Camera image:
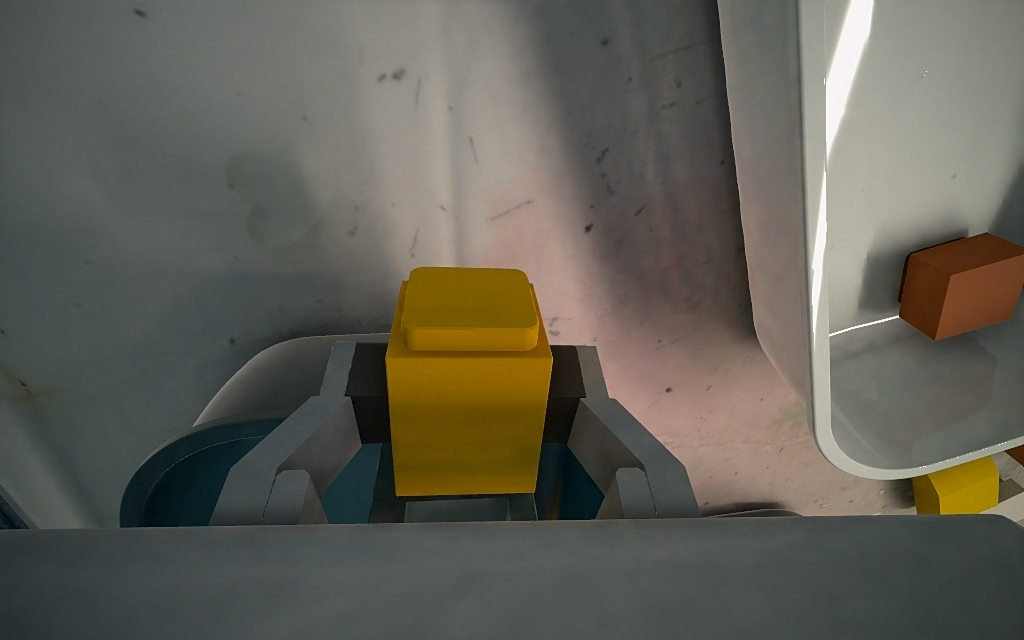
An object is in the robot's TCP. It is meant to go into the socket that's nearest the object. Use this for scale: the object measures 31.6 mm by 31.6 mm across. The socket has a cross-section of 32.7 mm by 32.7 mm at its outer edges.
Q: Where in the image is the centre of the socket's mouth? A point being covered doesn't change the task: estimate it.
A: [458, 545]
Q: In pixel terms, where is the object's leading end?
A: [465, 443]
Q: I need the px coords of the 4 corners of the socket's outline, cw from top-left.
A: [406, 501], [508, 497], [519, 596], [396, 604]
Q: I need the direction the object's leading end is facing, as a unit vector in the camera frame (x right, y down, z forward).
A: [-0.07, 0.85, 0.52]
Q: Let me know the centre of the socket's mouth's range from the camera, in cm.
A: 16.3 cm
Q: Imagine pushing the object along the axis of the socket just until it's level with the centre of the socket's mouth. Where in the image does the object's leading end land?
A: [464, 544]
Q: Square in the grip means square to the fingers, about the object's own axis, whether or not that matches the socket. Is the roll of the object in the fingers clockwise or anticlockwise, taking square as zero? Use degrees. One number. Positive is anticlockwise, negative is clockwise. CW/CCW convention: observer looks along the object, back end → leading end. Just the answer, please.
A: 1
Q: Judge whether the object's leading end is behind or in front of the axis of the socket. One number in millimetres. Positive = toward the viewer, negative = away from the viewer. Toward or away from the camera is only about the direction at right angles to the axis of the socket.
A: -0.3
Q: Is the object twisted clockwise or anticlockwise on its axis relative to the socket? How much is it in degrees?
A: Clockwise, 1 degree
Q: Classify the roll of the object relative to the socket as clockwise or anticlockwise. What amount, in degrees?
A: Clockwise, 1 degree
